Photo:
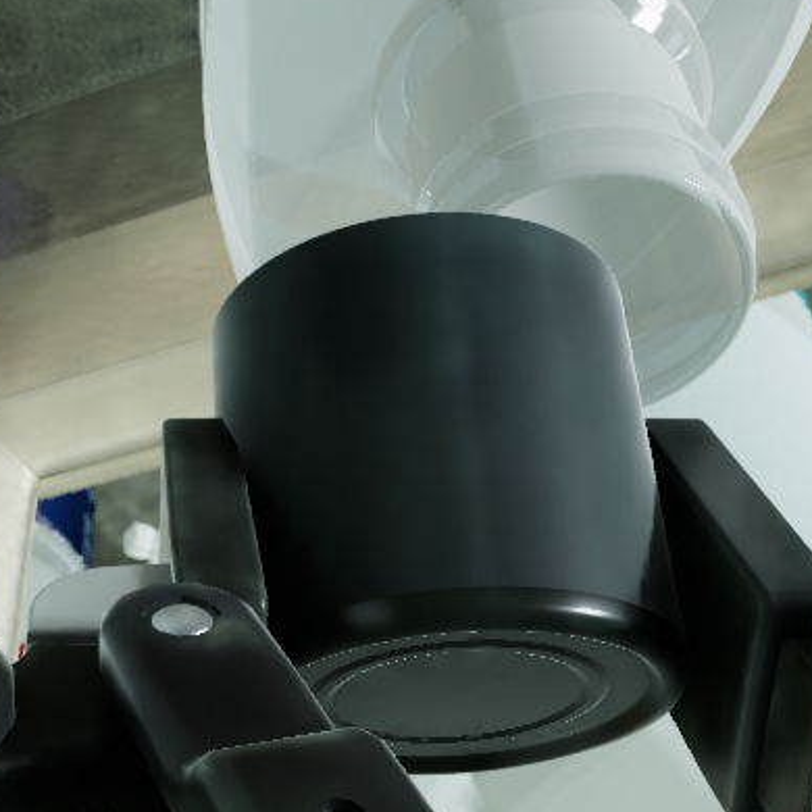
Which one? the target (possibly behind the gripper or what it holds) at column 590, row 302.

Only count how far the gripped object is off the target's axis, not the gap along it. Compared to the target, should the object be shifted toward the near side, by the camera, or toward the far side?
Toward the far side, 8 mm.
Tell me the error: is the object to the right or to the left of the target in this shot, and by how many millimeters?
To the left, 18 millimeters
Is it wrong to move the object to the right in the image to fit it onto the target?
No
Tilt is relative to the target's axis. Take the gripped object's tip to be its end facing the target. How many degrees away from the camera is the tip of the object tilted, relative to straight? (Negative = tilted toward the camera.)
-19°
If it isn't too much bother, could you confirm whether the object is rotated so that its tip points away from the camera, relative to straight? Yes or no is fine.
No
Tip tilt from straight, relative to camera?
19° toward the camera.
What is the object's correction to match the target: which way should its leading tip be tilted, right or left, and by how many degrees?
Left, 3 degrees
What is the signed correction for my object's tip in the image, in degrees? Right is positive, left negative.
-3°
